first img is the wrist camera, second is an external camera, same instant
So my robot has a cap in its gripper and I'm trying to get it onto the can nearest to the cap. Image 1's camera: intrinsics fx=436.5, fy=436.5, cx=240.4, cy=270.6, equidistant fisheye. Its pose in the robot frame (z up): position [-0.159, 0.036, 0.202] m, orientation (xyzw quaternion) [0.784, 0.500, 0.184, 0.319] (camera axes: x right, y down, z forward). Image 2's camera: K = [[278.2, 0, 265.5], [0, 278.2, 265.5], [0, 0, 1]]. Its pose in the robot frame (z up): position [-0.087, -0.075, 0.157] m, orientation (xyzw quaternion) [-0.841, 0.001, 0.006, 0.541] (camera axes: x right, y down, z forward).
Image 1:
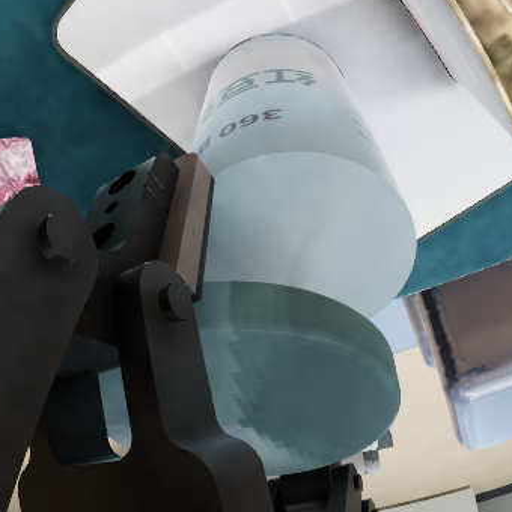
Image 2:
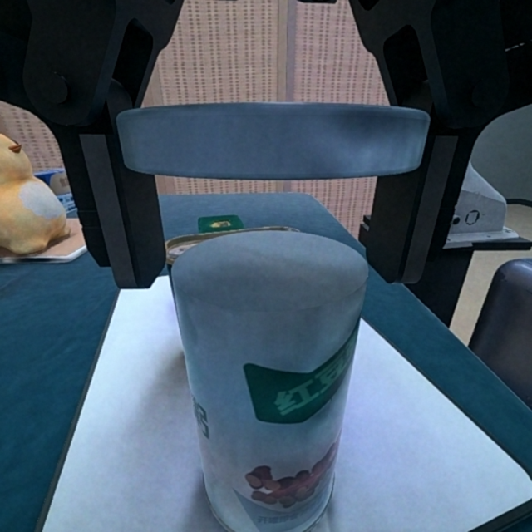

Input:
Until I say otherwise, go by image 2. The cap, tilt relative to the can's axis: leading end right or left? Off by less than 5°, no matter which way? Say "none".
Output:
none

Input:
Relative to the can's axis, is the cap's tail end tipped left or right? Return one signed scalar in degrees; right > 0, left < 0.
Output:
1

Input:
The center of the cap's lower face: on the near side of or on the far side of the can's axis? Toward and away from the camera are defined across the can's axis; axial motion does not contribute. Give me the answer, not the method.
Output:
Near side

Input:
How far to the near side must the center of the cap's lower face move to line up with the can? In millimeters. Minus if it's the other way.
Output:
-14.2
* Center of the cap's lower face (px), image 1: (240, 385)
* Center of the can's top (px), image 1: (293, 264)
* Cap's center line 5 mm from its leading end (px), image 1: (239, 405)
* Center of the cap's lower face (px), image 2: (271, 162)
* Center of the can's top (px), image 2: (269, 258)
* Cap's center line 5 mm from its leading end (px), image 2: (271, 140)
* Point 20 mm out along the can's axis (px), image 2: (268, 200)
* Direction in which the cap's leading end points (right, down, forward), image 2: [0.00, 0.91, 0.42]
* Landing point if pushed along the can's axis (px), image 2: (271, 277)
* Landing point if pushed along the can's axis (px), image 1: (244, 282)

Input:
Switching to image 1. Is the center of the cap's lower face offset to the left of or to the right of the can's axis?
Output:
Left

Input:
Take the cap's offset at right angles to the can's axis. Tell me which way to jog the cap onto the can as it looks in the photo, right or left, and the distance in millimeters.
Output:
Right, 12.9 millimeters

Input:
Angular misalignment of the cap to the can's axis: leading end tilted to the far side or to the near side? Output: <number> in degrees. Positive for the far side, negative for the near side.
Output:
-1
